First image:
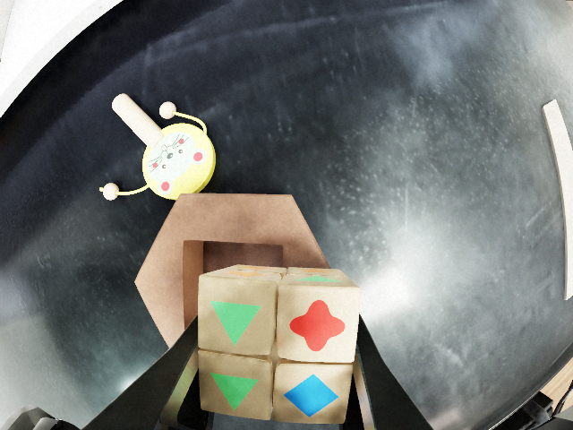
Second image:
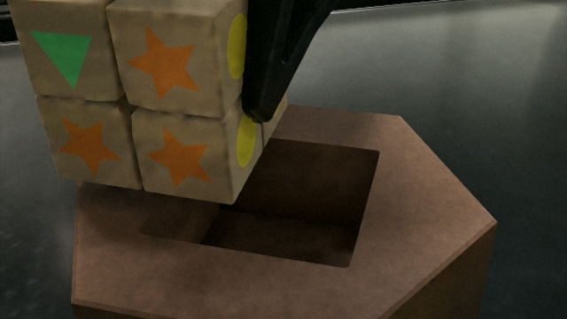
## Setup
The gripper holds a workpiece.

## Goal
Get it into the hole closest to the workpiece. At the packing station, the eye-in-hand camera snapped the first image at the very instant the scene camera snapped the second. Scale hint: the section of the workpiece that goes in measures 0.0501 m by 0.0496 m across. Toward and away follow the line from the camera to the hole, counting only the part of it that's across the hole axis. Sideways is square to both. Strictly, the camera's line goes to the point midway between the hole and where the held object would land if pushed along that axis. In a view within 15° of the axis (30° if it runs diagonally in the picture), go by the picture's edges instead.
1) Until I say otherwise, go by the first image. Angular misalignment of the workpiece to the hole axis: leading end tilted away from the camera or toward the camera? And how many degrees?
Away, 2 degrees
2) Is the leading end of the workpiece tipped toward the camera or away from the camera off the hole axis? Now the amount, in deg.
Away, 2 degrees
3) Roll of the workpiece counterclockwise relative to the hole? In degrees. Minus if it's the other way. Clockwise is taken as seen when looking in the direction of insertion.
-1
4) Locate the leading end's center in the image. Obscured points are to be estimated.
(285, 317)
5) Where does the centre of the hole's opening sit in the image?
(230, 294)
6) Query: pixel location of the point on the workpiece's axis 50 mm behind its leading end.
(273, 361)
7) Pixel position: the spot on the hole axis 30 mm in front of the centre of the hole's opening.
(210, 311)
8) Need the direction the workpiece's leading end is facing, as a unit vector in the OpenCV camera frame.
[0.06, 0.09, 0.99]
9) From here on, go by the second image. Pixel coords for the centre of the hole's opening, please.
(269, 188)
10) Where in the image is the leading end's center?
(181, 143)
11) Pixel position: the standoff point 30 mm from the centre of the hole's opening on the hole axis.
(265, 86)
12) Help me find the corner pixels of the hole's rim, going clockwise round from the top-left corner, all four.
(213, 130), (381, 150), (348, 269), (135, 233)
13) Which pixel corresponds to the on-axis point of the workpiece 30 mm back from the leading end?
(167, 45)
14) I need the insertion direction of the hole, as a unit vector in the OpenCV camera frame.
[0.02, 0.85, 0.53]
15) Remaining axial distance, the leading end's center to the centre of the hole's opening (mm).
6 mm
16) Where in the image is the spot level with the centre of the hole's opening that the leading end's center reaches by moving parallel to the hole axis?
(183, 159)
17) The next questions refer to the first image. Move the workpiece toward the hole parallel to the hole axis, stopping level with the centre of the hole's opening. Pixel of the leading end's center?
(285, 313)
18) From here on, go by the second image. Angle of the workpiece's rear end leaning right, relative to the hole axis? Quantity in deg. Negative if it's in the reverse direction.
-1
